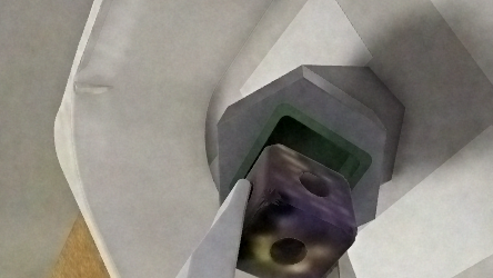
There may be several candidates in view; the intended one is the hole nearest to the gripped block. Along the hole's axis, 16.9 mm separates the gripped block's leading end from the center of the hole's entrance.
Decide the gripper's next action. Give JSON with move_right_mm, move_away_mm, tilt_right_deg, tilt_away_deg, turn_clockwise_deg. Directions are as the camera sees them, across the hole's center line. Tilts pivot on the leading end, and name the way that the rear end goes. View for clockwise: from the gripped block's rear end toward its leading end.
{"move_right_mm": 4.3, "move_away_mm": 0.3, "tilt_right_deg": -1, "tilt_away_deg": -13, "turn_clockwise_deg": 1}
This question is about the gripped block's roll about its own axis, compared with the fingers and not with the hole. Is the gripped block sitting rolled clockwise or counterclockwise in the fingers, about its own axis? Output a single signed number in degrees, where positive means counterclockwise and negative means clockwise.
+1
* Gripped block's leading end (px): [288, 190]
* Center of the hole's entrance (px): [298, 174]
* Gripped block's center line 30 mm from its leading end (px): [288, 243]
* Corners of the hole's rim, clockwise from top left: [284, 112], [363, 160], [312, 230], [237, 188]
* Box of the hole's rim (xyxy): [237, 112, 363, 230]
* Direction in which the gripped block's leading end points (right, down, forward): [0.02, -0.63, 0.78]
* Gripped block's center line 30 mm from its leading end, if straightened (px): [287, 226]
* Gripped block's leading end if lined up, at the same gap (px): [299, 190]
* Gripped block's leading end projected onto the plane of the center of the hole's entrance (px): [288, 174]
